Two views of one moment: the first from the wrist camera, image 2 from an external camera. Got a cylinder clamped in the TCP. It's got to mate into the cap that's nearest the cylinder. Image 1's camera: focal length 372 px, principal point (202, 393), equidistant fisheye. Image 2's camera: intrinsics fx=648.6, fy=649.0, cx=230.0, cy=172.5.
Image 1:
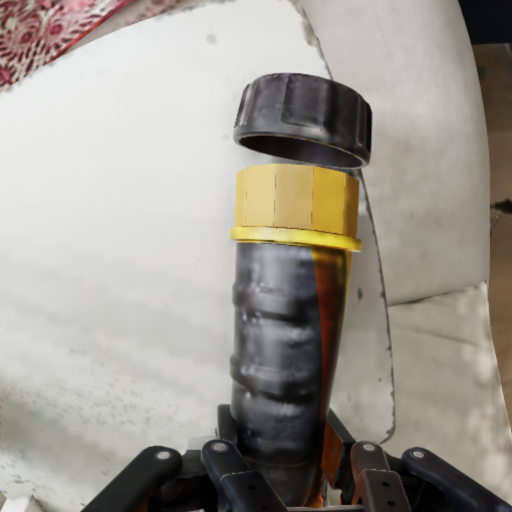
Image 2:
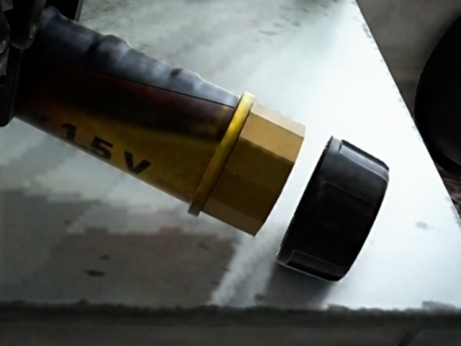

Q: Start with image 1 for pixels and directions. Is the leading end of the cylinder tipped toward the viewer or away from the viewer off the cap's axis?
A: Away
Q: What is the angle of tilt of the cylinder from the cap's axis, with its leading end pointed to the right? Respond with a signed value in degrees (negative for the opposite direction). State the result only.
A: -7
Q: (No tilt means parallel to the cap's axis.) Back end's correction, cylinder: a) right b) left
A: b
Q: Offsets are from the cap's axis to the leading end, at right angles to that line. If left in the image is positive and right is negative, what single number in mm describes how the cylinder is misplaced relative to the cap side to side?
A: -0.6 mm
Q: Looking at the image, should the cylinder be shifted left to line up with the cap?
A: Yes
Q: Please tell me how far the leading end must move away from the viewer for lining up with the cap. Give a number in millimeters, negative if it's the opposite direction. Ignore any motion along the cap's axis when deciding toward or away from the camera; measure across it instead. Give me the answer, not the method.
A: 2.1
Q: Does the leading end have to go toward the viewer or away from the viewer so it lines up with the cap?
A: Away
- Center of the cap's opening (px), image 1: (300, 151)
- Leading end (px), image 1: (298, 177)
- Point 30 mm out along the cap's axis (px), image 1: (288, 225)
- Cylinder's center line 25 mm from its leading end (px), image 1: (295, 241)
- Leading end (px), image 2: (278, 181)
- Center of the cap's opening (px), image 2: (302, 197)
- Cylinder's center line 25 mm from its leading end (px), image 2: (217, 153)
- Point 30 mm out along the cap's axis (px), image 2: (230, 164)
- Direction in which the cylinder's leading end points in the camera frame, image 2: [0.90, 0.43, 0.05]
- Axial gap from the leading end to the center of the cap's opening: 10.9 mm
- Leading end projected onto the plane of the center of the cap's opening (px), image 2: (304, 193)
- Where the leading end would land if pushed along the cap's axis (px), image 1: (302, 151)
